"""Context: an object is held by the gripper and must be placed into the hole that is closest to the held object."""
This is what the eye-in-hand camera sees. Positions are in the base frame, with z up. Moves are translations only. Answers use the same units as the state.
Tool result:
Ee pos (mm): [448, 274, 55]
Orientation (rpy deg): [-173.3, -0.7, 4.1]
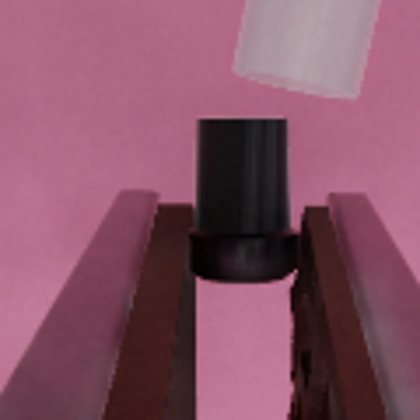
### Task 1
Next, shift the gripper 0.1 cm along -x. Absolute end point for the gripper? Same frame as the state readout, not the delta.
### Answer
[447, 274, 55]
